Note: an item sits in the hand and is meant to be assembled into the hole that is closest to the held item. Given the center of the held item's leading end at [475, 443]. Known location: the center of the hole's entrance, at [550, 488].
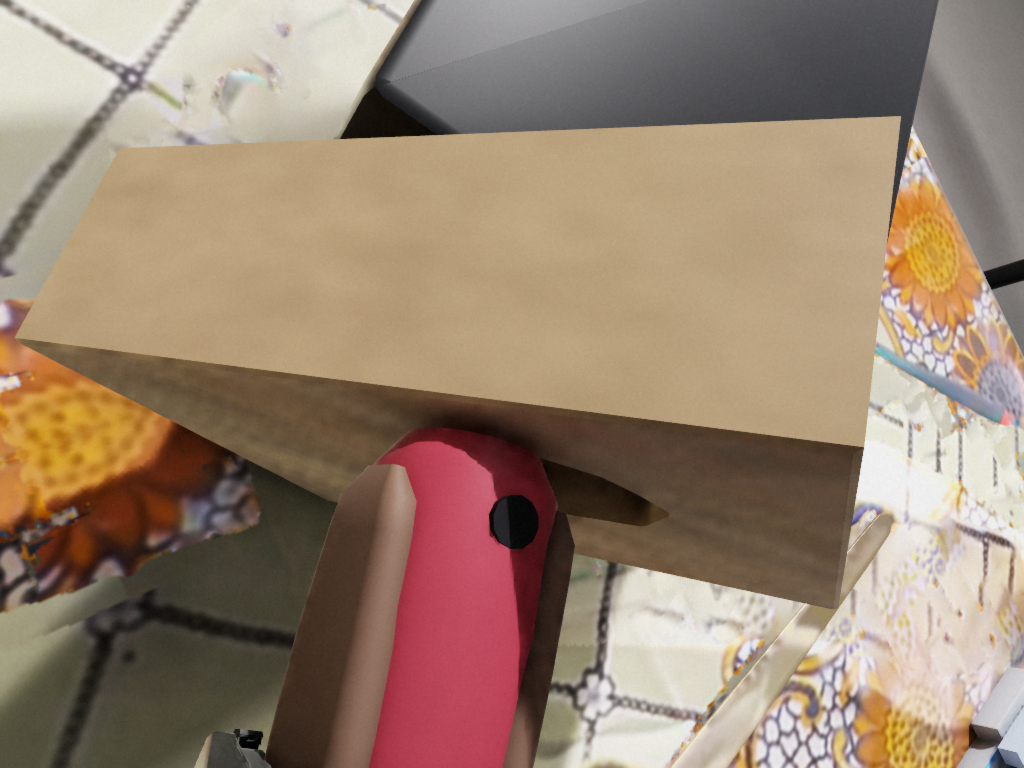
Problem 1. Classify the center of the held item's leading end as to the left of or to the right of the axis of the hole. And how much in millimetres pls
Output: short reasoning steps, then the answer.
Leading end at [475, 443], hole at [550, 488]
Gap along the axis ≈ 1.2 mm
Pushed straight in, it lands at [478, 435]
Its miss has a component of 83.5 px left
Scale that way ≈ 7.06 px/mm
Offset = 83.5 / 7.06 = 11.8 mm
=> 11.8 mm left

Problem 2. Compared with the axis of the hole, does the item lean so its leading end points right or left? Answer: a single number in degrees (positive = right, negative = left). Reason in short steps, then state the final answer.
Leading end at [475, 443]
30 mm back along its center line: [419, 688]
If it were straight, that would be at [402, 684]
The difference has a component of 17.5 px right
At about 8.6 px/mm, that's 17.5 / 8.6 = 2.0 mm
Its rear end leans asin(2.0 / 30) = 4° that way, so its leading end points left
=> -4

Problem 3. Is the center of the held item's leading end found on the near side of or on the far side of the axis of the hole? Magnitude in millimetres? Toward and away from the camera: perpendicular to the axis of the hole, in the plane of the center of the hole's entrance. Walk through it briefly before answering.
Leading end at [475, 443], hole at [550, 488]
Gap along the axis ≈ 1.2 mm
Pushed straight in, it lands at [478, 435]
Its miss has a component of 31.7 px to the near side
Scale that way ≈ 1.7 px/mm
Offset = 31.7 / 1.7 = 18.6 mm
=> 18.6 mm to the near side
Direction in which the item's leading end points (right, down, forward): [0.20, -0.92, 0.33]
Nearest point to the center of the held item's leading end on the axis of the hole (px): [548, 496]
